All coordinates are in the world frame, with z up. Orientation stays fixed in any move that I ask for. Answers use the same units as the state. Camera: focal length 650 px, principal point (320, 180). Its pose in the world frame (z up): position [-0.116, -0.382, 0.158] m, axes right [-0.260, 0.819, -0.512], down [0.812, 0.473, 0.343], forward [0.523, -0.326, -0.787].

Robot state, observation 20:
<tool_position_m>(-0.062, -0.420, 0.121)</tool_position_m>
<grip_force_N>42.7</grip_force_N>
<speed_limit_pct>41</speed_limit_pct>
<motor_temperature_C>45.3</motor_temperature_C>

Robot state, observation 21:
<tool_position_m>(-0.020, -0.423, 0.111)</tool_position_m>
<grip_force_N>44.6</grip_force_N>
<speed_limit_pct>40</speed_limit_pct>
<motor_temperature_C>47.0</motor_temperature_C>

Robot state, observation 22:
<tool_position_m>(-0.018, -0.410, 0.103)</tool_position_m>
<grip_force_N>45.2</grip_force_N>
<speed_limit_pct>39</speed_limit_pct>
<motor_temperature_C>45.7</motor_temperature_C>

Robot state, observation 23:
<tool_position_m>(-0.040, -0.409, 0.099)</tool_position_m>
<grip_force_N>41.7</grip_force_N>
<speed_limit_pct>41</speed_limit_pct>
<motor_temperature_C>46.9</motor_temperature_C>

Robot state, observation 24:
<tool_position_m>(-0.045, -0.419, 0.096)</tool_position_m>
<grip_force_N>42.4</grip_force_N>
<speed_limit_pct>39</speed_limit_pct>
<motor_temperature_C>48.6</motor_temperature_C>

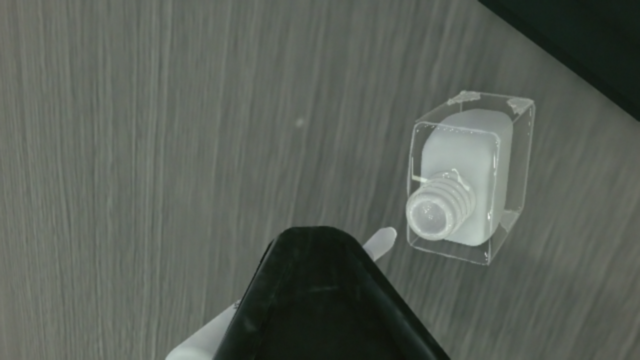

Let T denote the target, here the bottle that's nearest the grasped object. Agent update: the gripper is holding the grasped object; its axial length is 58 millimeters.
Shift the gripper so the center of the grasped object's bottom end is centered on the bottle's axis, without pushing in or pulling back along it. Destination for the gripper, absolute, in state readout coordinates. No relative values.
(-0.048, -0.415, 0.096)
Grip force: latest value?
42.4 N
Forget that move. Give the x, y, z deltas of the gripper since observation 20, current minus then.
(0.017, 0.001, -0.025)
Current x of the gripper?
-0.045
